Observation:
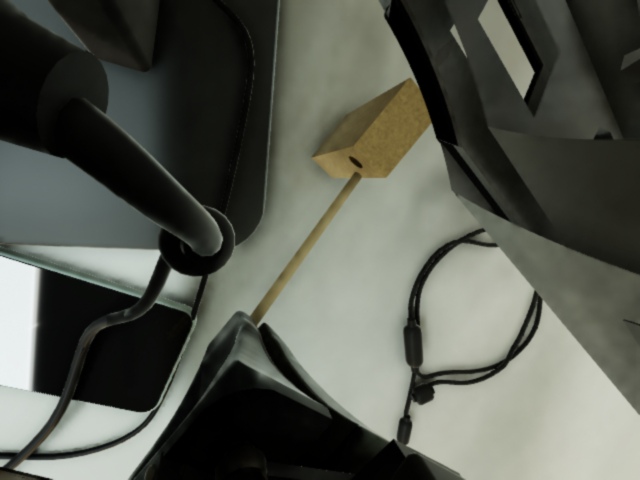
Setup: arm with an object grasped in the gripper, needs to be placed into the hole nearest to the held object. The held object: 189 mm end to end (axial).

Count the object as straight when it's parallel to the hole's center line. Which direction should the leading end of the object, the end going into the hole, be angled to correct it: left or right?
right
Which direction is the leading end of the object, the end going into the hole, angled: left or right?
left
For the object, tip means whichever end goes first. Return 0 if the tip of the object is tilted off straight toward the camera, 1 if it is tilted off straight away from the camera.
1
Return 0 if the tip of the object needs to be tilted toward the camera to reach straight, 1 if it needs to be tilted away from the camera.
0
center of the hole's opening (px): [355, 162]
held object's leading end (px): [358, 175]
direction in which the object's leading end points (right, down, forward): [0.57, -0.80, 0.19]
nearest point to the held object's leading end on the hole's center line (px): [351, 167]
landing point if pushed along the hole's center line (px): [362, 169]
